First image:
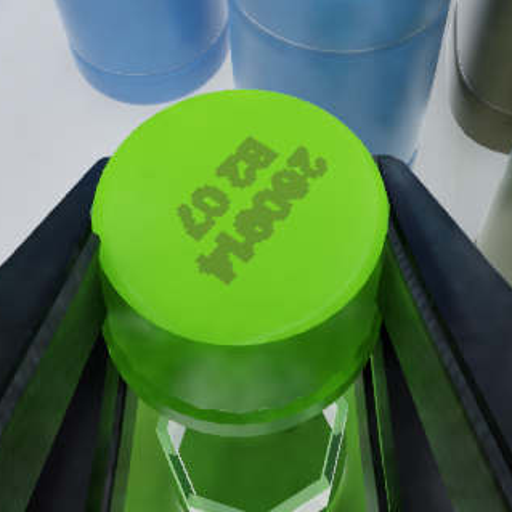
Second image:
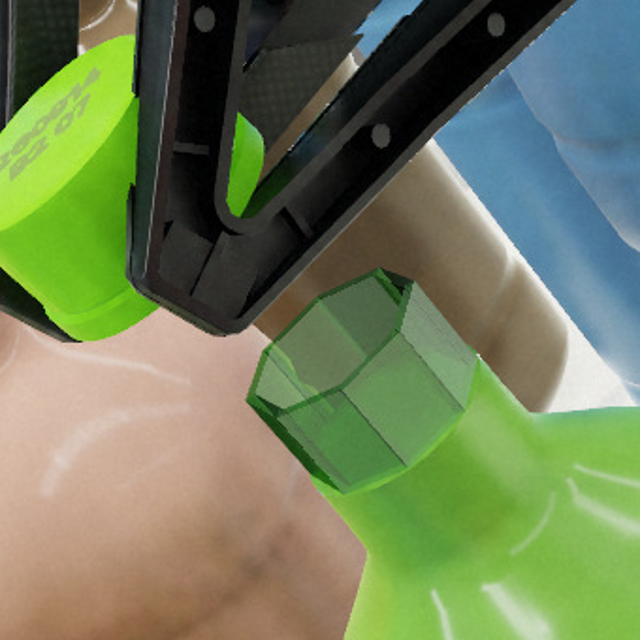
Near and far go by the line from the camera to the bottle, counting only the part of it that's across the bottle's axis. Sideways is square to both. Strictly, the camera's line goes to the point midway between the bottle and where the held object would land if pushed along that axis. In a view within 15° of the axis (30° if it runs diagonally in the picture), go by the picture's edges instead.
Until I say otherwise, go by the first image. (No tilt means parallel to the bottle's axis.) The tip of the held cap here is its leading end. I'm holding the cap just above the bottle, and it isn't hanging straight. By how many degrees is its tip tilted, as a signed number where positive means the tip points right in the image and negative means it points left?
-3°

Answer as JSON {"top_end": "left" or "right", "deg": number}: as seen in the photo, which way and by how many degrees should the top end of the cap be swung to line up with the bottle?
{"top_end": "left", "deg": 3}

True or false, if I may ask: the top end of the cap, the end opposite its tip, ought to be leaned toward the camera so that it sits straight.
True

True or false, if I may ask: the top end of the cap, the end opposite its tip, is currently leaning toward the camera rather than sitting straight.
False

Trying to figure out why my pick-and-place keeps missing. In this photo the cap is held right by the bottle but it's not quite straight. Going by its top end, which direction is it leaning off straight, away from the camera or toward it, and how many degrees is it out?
Away from the camera, 6°

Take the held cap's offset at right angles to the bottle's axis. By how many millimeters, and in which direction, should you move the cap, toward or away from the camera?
7 mm toward the camera

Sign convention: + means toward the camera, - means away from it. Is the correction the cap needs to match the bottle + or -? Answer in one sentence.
The correction is +.
